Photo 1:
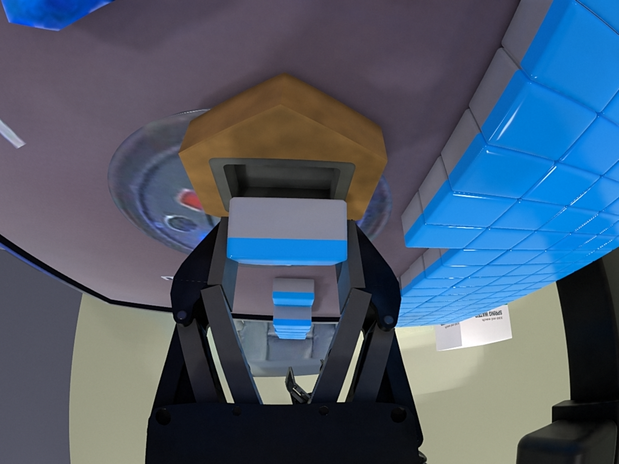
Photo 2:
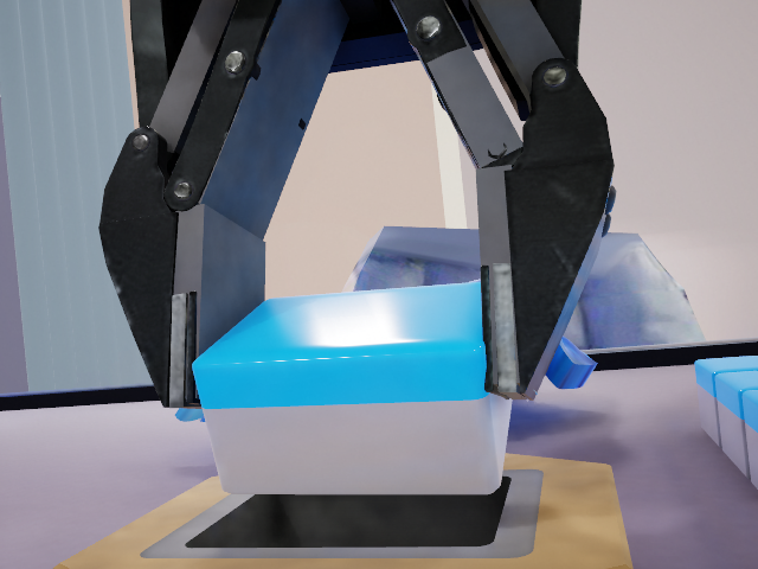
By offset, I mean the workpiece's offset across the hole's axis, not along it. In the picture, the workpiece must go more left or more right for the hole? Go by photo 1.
More left
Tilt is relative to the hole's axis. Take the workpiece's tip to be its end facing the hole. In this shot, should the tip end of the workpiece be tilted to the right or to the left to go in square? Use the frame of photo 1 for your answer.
It should be tilted to the right.
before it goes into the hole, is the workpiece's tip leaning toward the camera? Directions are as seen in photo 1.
yes
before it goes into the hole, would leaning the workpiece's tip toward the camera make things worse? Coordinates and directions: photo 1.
yes
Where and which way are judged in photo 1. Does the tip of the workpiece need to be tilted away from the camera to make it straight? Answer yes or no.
yes
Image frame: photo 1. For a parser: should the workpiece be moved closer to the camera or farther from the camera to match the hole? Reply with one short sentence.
It should be moved farther from the camera.
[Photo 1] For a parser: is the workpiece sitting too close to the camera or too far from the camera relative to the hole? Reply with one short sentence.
It is too close to the camera.
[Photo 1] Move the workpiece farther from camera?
Yes
